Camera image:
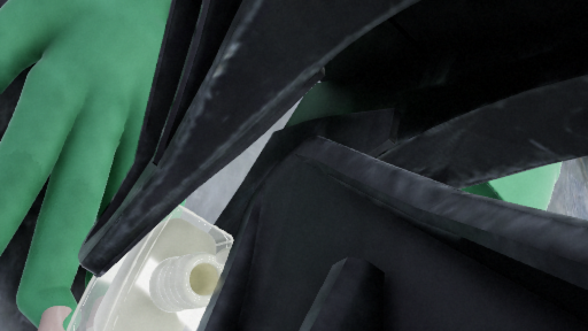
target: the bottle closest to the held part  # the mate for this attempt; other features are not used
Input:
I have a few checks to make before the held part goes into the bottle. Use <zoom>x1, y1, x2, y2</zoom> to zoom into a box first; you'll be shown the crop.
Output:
<zoom>140, 200, 260, 320</zoom>
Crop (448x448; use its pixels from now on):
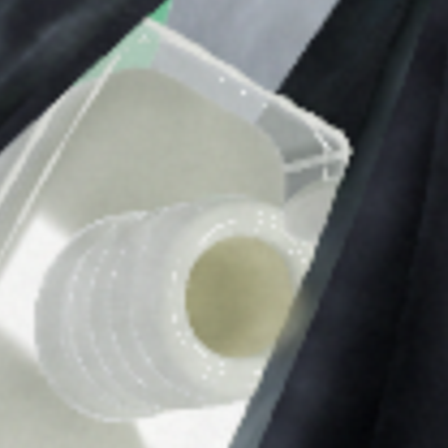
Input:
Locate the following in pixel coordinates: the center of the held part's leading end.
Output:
[301, 210]
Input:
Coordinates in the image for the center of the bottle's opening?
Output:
[243, 295]
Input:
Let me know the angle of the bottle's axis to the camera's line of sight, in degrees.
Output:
29
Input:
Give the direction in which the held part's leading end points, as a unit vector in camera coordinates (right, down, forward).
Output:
[-0.52, 0.14, 0.84]
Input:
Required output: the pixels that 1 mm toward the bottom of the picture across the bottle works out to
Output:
18.3
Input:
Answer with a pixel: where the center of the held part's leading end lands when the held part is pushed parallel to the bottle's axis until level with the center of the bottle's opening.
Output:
[226, 230]
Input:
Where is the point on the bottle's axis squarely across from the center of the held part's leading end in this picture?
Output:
[319, 279]
